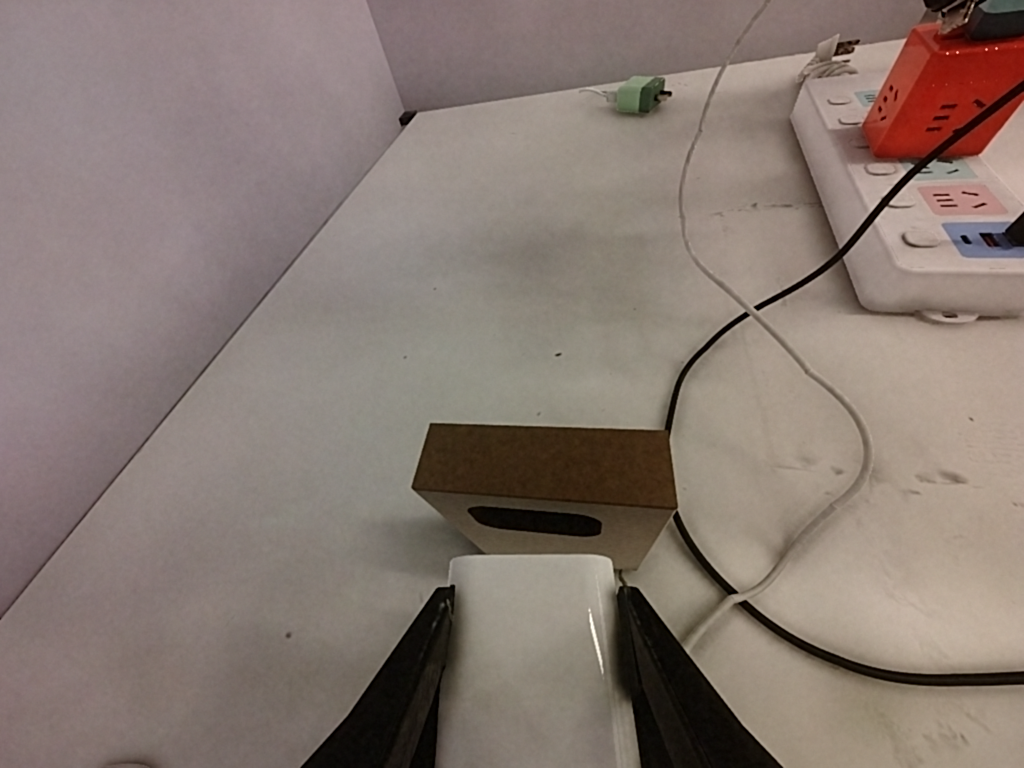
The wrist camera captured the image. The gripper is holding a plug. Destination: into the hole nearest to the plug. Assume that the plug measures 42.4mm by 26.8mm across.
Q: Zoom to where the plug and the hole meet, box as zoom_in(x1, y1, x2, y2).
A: zoom_in(380, 350, 770, 740)
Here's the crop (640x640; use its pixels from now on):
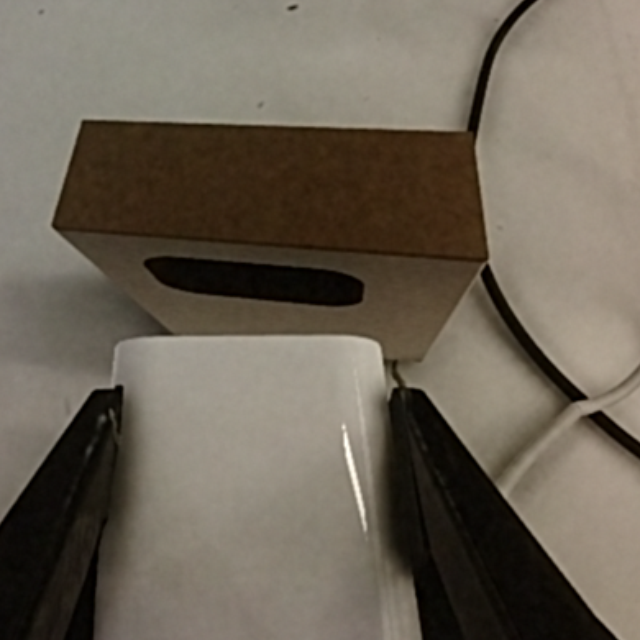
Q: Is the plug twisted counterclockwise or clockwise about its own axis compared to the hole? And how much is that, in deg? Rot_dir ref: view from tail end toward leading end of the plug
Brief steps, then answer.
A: Across its leading end, its midline runs from (123, 355) to (375, 353)
Matched to the hole, that would run from (126, 356) to (376, 351)
So it's rolled about 4° clockwise
Answer: clockwise, 4 deg
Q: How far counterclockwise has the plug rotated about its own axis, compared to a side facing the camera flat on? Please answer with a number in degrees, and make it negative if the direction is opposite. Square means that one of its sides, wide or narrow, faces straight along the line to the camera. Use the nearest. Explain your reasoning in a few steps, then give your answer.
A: Across its leading end, its midline runs from (123, 355) to (375, 353)
Square to the camera, that would run from (122, 353) to (374, 354)
So it's rolled about 3° counterclockwise
Answer: 3
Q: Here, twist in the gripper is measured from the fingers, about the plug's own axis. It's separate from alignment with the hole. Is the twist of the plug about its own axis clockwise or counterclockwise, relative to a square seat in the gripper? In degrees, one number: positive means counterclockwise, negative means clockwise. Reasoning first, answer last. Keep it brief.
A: Across its leading end, its midline runs from (123, 355) to (375, 353)
Square in the fingers, that would run from (122, 353) to (374, 355)
So it's rolled about 4° counterclockwise
Answer: 4
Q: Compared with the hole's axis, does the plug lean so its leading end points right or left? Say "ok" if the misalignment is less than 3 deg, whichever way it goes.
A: left
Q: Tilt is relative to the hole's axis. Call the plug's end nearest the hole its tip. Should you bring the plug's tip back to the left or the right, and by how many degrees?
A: The right, 7°
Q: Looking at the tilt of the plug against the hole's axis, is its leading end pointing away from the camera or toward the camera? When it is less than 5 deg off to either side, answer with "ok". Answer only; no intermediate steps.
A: ok
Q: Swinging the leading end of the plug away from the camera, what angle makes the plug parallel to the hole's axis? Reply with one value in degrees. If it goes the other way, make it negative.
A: -3
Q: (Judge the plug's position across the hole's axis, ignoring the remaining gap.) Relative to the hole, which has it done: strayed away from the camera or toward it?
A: toward
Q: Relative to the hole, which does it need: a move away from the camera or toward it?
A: away
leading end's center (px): (247, 354)
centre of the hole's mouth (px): (253, 282)
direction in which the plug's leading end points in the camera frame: [0.01, -0.79, 0.61]
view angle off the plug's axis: 79 deg
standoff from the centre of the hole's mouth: 14.9 mm
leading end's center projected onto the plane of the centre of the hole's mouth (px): (255, 264)
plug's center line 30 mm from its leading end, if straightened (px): (225, 590)
